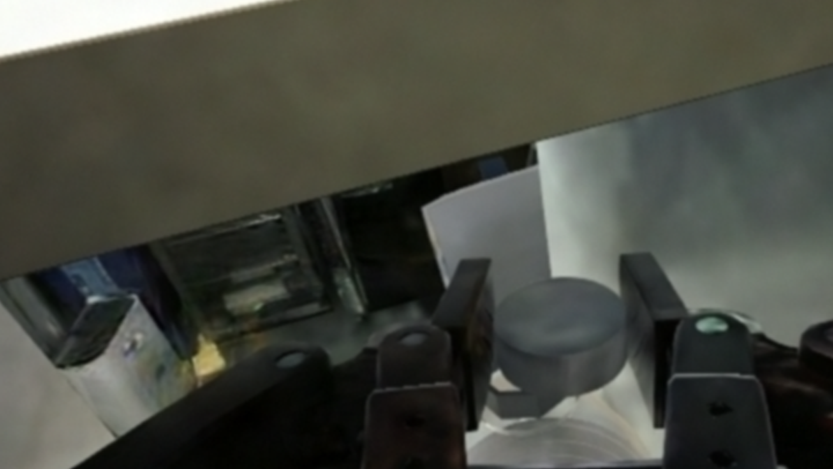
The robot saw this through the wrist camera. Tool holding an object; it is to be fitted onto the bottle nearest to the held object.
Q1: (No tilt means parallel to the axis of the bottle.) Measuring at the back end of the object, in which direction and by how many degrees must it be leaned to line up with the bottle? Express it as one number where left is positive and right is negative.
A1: +2°
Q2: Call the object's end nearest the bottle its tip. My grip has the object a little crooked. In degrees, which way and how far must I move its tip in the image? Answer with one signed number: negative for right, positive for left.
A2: -2°
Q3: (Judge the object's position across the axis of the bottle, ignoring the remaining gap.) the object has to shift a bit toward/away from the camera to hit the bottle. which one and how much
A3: away, 3.9 mm
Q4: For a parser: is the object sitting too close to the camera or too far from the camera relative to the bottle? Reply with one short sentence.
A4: It is too close to the camera.
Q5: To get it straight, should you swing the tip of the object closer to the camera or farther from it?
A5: farther
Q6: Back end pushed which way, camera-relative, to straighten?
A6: Toward the camera.
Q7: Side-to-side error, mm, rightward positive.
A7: 9.4 mm
